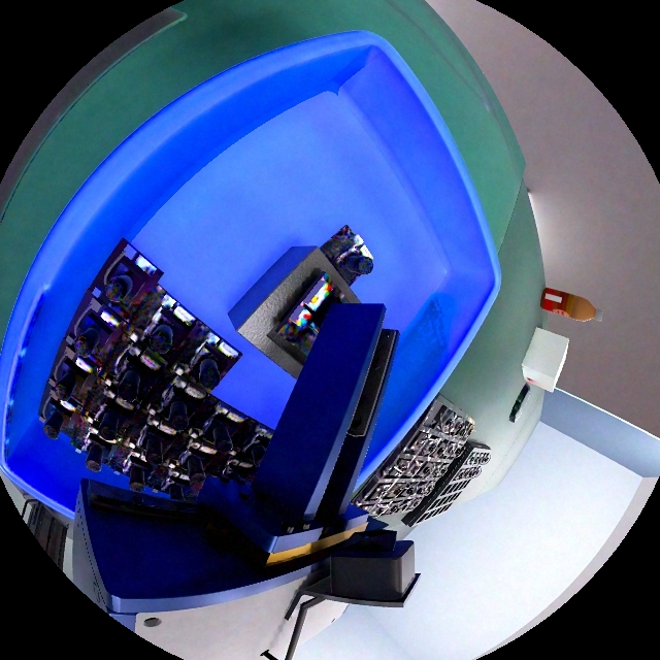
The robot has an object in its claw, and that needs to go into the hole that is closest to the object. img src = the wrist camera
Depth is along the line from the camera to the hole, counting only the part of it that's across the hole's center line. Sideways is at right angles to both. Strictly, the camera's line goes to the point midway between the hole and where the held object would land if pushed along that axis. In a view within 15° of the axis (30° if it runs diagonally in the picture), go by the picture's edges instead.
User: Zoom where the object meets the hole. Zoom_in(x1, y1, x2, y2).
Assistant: zoom_in(180, 190, 400, 410)
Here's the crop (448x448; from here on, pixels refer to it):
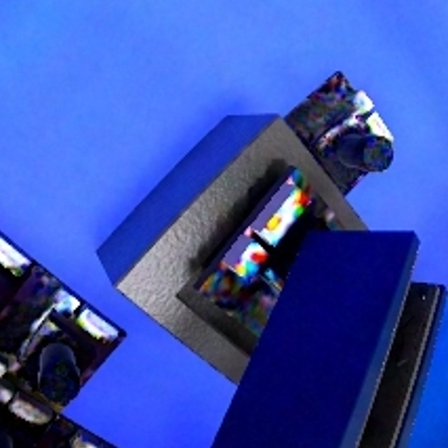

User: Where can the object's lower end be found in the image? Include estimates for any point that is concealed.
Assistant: (283, 265)

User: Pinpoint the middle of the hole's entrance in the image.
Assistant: (274, 285)

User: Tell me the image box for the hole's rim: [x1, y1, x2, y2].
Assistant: [172, 180, 359, 377]

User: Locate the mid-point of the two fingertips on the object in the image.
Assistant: (379, 265)

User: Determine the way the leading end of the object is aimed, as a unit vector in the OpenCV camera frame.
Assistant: [-0.63, -0.36, 0.69]

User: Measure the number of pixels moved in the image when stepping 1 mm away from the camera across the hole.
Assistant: 3.1

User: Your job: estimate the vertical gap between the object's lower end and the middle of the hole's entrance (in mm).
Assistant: 5.4

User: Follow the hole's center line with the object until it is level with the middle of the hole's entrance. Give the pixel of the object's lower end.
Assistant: (274, 260)

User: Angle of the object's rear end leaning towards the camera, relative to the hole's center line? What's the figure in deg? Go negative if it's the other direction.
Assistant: -12

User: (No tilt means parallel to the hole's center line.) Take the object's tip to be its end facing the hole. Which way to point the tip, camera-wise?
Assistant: Away from the camera.

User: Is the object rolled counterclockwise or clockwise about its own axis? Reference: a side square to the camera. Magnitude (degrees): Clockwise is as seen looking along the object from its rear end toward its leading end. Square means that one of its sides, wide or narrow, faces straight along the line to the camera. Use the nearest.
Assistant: 11 degrees clockwise

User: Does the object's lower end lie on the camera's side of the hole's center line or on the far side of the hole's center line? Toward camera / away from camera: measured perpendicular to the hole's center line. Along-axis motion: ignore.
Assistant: Camera's side

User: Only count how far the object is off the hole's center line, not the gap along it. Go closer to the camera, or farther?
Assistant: Farther.
